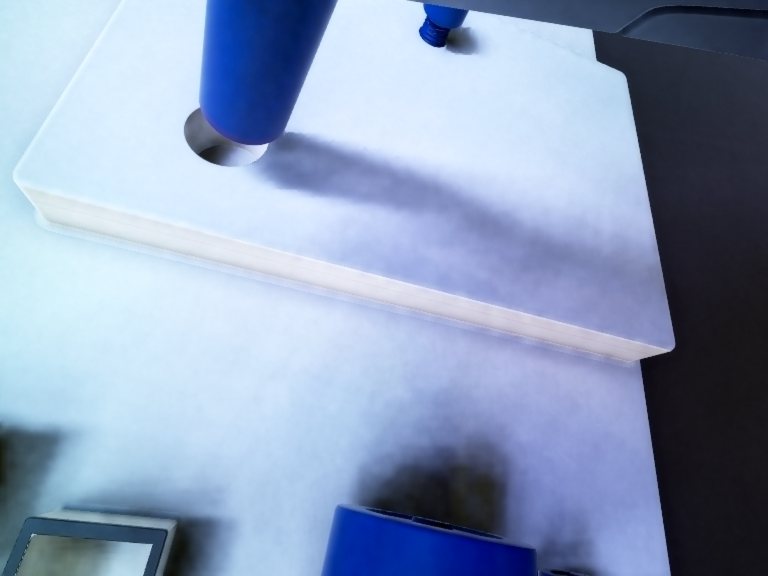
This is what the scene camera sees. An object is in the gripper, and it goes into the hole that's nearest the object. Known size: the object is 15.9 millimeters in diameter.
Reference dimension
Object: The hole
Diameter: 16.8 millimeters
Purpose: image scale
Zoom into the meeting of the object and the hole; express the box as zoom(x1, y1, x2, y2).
zoom(130, 0, 440, 310)
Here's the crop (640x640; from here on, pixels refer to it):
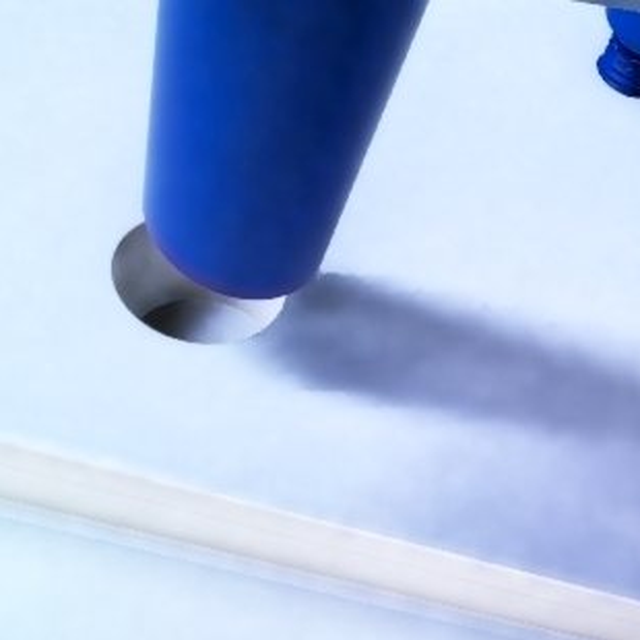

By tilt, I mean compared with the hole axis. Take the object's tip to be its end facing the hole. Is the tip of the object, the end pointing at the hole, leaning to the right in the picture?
No

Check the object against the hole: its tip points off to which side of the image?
Left

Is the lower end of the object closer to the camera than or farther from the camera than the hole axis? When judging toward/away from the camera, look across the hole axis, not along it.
closer

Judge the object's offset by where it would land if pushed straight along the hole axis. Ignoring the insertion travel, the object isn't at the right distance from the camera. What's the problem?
It's too close to the camera.

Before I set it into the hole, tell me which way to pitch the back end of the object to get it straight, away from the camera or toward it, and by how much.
Away from the camera by 8°

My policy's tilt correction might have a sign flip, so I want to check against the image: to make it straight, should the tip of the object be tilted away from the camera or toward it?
The tip should be tilted toward the camera.

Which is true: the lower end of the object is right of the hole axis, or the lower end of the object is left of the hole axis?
right

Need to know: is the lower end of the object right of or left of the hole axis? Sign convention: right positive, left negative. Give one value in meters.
+0.003

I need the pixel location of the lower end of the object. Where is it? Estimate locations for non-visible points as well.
(237, 223)

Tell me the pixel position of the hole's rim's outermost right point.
(285, 285)

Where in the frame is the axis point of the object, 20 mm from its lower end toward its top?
(279, 50)

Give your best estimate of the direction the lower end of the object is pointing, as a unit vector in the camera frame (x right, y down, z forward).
[-0.44, 0.23, 0.87]

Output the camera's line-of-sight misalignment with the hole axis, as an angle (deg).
41°

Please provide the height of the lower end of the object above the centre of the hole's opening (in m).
0.013 m

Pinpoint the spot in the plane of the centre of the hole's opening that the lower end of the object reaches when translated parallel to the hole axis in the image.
(235, 314)

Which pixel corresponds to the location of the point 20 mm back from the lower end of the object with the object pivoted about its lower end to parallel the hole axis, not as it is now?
(241, 9)
